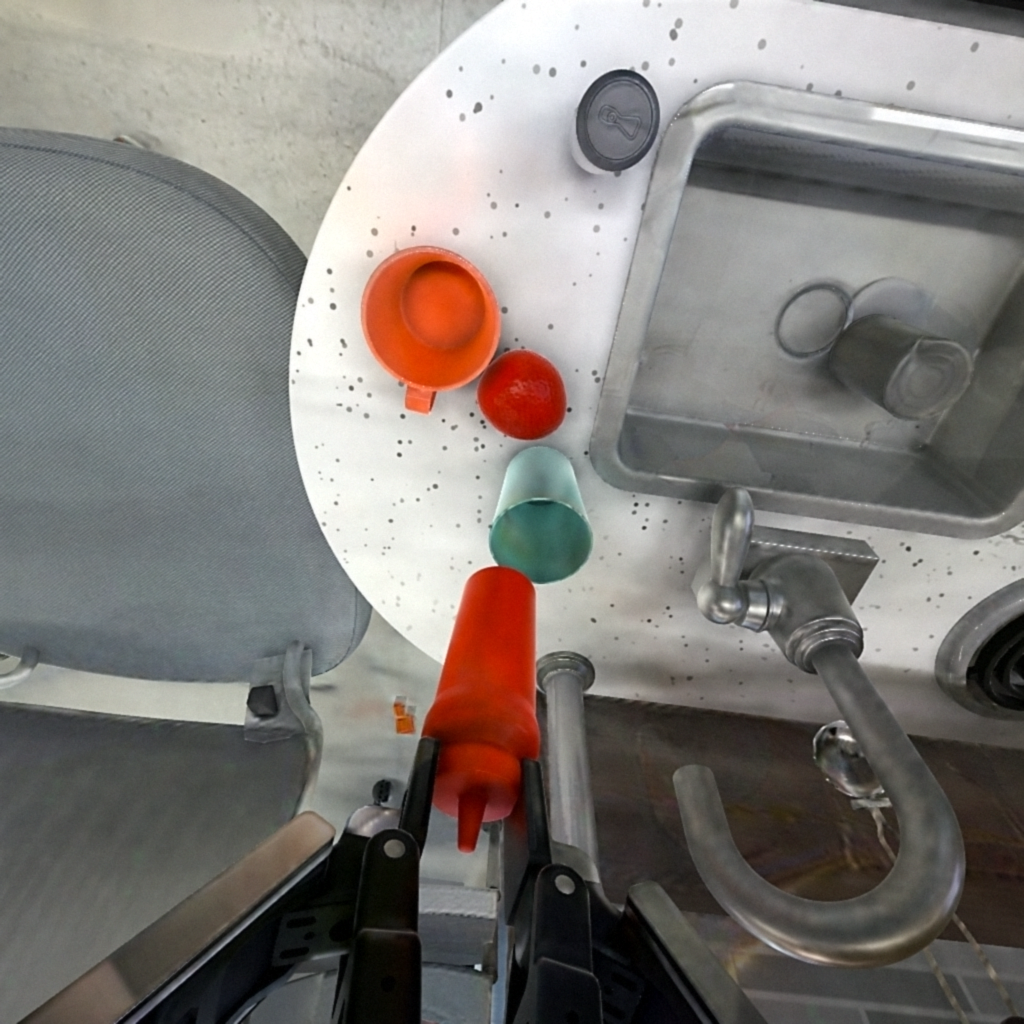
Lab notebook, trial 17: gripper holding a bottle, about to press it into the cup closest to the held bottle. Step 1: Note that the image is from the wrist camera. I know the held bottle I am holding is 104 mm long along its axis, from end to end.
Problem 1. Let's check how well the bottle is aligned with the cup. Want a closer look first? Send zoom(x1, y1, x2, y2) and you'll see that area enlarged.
zoom(280, 420, 770, 910)
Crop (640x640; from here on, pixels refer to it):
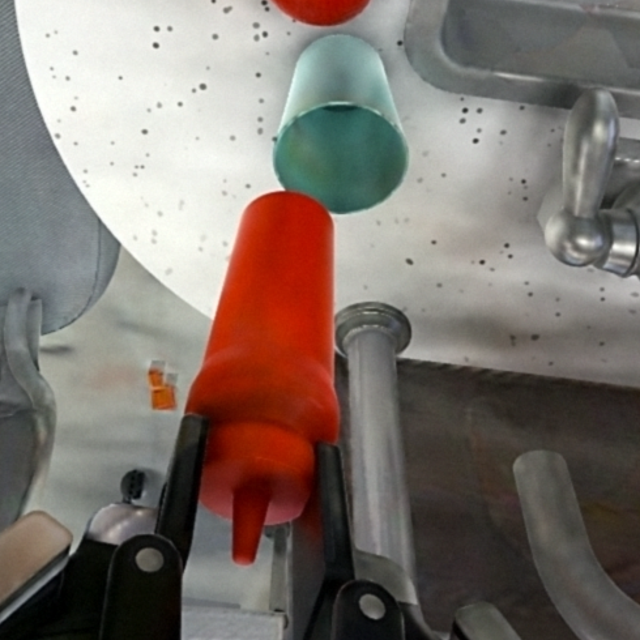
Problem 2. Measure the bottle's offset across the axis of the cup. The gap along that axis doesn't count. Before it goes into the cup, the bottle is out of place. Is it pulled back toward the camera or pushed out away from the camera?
Pushed out
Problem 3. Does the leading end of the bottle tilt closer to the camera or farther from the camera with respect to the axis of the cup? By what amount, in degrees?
1 deg closer
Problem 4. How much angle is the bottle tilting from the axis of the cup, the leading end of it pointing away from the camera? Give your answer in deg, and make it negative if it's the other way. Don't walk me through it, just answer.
-1
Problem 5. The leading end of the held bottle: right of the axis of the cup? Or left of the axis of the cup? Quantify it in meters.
0.0172 m left
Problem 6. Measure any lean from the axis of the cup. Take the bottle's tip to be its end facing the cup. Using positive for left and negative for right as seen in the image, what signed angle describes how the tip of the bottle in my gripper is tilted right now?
-2°
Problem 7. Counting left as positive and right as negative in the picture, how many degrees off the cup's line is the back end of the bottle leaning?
2°
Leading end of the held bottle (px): (287, 225)
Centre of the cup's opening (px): (340, 160)
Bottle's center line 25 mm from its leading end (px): (280, 280)
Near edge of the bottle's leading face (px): (287, 188)
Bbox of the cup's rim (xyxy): [276, 104, 405, 211]
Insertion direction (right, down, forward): [0.04, -0.52, 0.86]
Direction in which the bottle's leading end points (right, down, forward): [0.07, -0.53, 0.85]
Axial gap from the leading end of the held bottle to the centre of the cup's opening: 0.0263 m
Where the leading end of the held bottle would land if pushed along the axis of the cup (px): (291, 178)
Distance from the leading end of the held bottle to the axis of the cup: 0.0192 m
